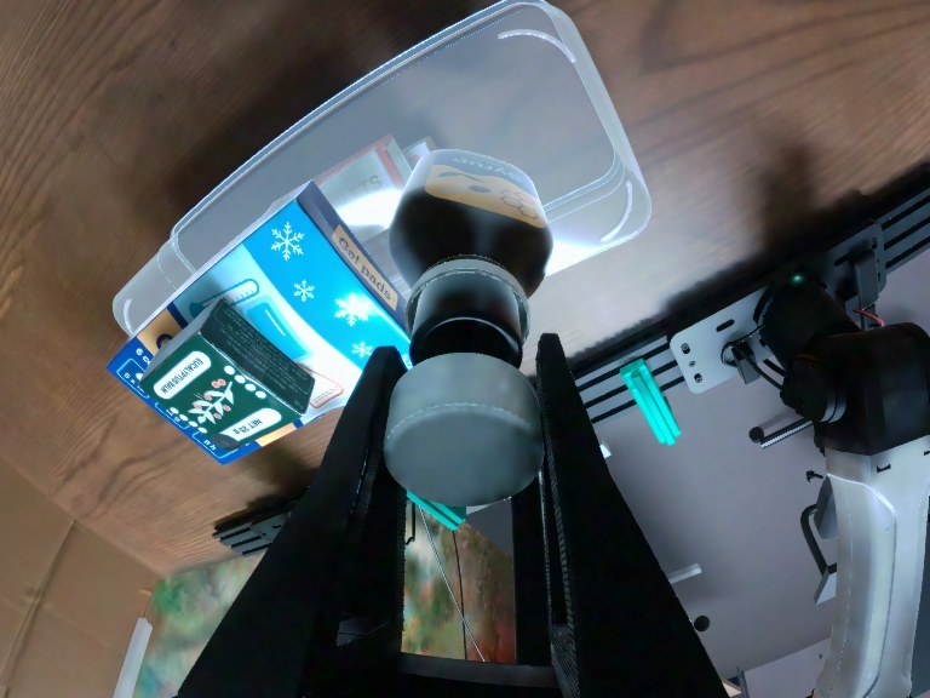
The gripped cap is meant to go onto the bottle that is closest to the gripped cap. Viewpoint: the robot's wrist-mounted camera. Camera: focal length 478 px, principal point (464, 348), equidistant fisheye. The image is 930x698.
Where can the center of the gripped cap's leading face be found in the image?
(464, 411)
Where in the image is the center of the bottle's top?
(465, 357)
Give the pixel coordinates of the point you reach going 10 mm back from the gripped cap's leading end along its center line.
(463, 448)
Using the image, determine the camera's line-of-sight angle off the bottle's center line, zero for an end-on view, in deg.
38.5 degrees
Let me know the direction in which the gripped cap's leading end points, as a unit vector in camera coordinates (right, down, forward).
[0.01, -0.59, 0.80]
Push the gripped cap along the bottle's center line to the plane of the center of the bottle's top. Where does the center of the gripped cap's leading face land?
(465, 375)
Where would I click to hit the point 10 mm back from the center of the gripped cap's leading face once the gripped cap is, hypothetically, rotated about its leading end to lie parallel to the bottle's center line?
(462, 448)
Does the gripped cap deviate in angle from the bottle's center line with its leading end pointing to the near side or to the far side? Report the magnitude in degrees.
far side, 1.0 degrees
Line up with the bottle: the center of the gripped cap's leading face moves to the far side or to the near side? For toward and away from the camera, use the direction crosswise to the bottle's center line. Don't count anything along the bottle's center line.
near side
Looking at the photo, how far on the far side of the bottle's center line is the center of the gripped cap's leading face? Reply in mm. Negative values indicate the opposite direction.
5.2
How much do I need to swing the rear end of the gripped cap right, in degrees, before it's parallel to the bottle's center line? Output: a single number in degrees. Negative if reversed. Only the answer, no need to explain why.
-0.7
